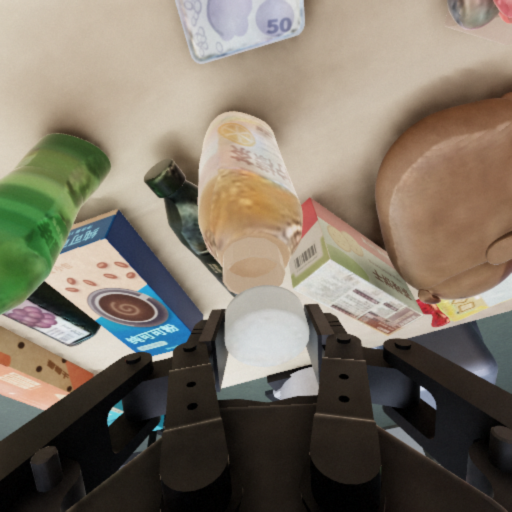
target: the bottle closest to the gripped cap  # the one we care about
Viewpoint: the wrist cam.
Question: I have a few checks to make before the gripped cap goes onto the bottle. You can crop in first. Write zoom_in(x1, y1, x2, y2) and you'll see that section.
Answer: zoom_in(190, 240, 350, 400)
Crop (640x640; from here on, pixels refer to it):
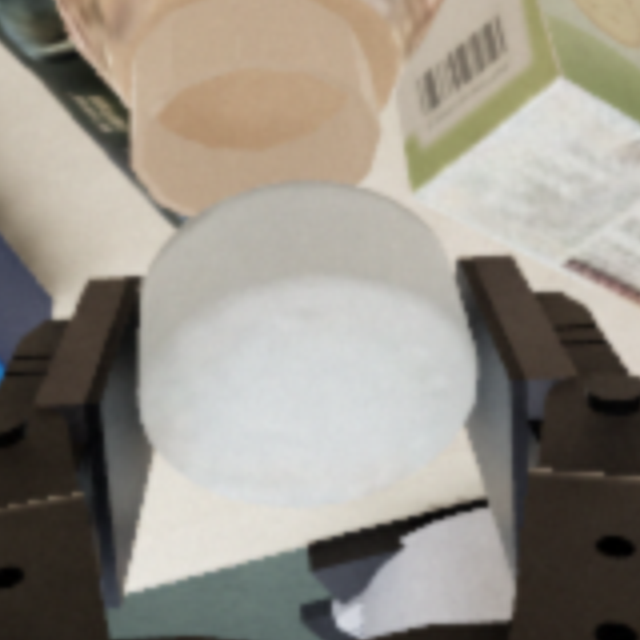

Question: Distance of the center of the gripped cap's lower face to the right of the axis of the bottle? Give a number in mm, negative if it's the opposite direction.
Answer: +3.2

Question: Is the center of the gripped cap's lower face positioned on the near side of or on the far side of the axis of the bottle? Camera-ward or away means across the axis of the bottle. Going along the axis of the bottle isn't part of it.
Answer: Far side

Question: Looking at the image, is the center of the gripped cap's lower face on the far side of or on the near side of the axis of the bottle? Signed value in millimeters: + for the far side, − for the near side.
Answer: +6.1

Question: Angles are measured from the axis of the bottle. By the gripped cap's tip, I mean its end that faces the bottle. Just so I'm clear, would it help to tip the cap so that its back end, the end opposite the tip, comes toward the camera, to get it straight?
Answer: No

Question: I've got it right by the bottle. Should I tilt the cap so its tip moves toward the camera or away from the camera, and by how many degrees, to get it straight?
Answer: Tip toward the camera, 10°

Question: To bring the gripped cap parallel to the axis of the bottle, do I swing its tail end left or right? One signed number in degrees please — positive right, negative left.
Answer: -1
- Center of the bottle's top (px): (256, 150)
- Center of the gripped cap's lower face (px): (296, 299)
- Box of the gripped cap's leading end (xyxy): [140, 177, 451, 405]
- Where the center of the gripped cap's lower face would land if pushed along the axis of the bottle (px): (283, 178)
